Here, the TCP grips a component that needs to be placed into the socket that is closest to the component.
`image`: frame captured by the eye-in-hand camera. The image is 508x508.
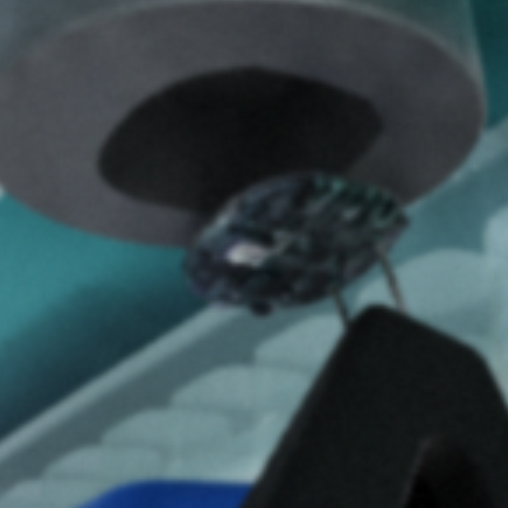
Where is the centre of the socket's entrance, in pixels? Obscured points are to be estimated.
(238,149)
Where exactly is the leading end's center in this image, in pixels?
(293,242)
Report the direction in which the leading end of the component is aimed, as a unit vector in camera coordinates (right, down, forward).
[-0.20, -0.80, 0.56]
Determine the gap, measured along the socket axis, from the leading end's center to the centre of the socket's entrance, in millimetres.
2.0 mm
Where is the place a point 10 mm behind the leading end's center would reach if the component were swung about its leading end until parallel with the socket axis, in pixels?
(300,333)
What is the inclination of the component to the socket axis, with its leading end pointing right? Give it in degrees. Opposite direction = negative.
-5
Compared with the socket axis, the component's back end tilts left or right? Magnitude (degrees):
Right, 5°
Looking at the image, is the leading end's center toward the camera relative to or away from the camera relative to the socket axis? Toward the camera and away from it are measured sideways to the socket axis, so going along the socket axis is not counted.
Away
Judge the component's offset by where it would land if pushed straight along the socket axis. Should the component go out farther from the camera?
No
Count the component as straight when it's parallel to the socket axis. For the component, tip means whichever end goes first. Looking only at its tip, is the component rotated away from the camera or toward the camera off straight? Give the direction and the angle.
Away from the camera, 8°
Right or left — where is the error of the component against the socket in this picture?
Right
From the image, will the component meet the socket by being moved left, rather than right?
Yes
